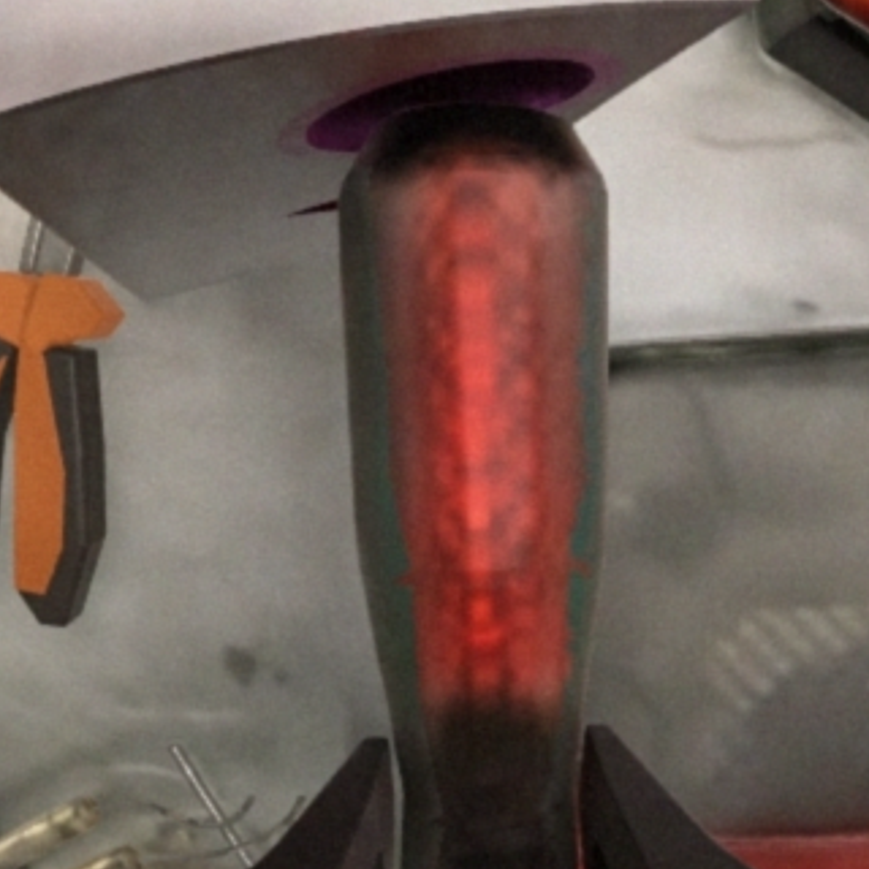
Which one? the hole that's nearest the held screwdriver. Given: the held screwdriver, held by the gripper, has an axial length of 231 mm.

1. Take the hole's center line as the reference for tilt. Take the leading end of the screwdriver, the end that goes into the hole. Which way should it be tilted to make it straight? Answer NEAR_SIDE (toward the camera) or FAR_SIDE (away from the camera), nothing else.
NEAR_SIDE
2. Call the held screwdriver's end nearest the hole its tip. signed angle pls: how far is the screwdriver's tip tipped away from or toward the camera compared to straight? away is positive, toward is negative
+4°
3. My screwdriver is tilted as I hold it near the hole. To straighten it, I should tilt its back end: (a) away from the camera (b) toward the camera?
a
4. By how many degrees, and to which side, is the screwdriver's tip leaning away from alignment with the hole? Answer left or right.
9 degrees, right
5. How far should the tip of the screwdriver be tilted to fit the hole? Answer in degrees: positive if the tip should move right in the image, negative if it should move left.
-9°
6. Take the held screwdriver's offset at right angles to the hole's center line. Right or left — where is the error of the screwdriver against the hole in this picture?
Right
